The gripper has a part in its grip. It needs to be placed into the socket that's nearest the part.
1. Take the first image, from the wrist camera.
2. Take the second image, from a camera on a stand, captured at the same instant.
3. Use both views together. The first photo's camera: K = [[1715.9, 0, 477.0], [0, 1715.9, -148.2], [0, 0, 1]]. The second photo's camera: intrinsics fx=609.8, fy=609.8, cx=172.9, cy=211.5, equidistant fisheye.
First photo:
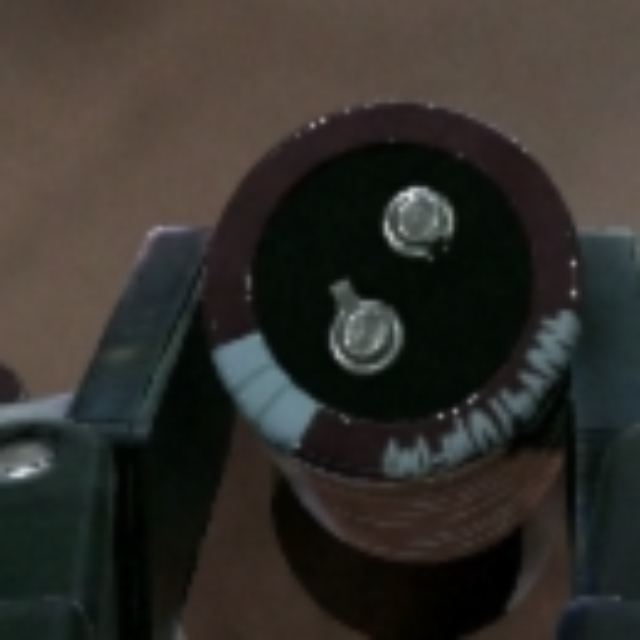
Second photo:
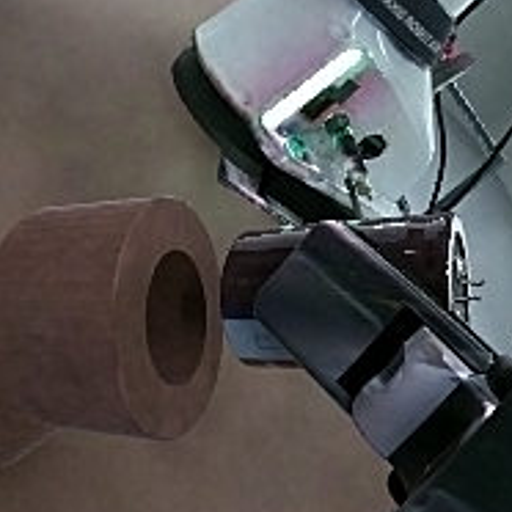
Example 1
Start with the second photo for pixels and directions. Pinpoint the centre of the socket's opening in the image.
(179, 318)
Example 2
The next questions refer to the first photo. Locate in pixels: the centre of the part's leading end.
(423, 404)
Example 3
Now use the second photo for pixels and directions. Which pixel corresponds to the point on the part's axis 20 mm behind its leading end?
(339, 296)
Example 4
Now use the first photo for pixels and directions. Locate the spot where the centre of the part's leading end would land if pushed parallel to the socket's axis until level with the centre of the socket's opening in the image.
(408, 445)
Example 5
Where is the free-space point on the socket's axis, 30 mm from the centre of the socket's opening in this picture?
(446, 420)
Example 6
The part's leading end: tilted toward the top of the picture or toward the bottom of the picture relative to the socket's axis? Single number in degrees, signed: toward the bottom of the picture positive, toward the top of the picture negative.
-1
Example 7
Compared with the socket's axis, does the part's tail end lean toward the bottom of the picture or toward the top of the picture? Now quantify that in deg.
down, 1°
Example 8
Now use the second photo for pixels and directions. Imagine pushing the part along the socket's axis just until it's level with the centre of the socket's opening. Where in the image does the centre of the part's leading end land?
(177, 299)
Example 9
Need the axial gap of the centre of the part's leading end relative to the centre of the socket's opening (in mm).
18.3 mm
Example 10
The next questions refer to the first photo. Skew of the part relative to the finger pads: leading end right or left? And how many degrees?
0°
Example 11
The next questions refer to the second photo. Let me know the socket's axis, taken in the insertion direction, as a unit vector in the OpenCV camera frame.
[-0.89, 0.08, 0.44]
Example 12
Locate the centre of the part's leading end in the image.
(252, 298)
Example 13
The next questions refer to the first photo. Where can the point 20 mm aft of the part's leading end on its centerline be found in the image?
(411, 355)
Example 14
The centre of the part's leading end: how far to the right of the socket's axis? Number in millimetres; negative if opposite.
-1.1
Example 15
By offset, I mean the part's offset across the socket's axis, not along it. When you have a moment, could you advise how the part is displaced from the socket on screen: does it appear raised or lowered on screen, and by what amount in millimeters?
Raised, 4.2 mm
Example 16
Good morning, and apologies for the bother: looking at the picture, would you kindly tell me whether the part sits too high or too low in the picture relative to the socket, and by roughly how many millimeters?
Too high, by 4.2 mm
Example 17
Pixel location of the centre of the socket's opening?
(417, 485)
